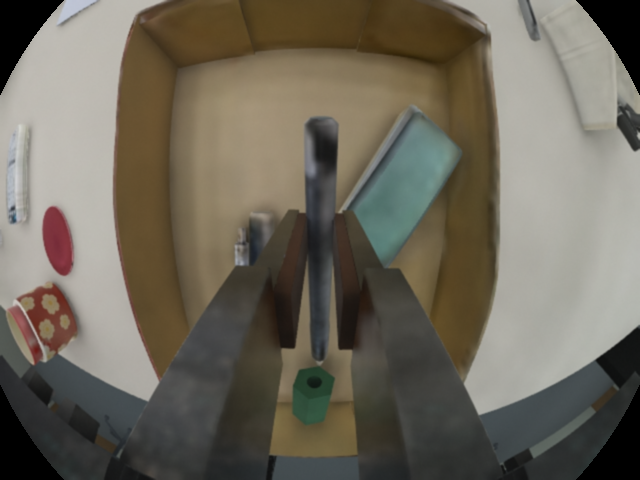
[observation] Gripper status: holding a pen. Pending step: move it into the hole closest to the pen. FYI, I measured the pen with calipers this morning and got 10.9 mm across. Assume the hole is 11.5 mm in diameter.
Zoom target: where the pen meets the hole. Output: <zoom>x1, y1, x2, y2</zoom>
<zoom>270, 310, 370, 410</zoom>
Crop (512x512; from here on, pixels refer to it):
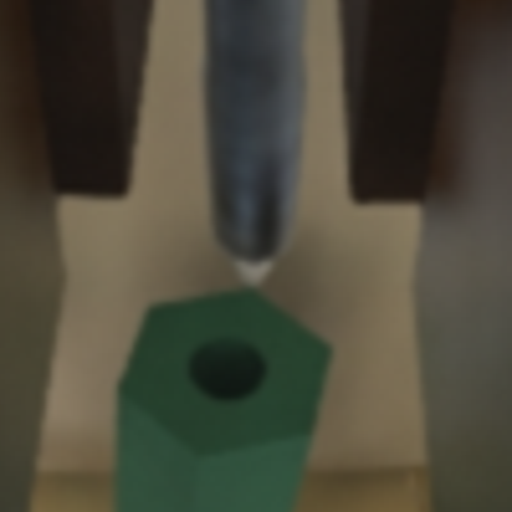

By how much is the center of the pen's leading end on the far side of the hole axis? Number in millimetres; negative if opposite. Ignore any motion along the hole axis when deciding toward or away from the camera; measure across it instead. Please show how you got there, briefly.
Leading end at (252, 283), hole at (227, 369)
Gap along the axis ≈ 18.1 mm
Pushed straight in, it lands at (242, 350)
Its miss has a component of 20.2 px farther from the camera
Scale that way ≈ 5.28 px/mm
Offset = 20.2 / 5.28 = 3.8 mm
Answer: 3.8

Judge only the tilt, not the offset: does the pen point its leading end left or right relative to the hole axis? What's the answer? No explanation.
right

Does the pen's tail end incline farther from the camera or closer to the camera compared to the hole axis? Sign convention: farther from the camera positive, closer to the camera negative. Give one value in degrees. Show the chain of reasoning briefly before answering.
If it were straight, the pen would be seen about 36° from end-on
It's seen about 22° from end-on
Its tail end leans 36 - 22 = 14° closer to the camera, so its leading end points farther from the camera
Answer: -14

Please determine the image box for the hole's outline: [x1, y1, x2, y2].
[188, 338, 265, 400]

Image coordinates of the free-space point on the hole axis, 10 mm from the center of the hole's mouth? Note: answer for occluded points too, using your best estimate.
(232, 333)

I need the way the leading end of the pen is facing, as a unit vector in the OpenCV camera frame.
[0.00, 0.78, 0.62]

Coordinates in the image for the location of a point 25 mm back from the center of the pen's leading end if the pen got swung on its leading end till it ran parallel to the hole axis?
(269, 172)

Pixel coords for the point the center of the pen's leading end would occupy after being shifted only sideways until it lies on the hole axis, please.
(236, 302)
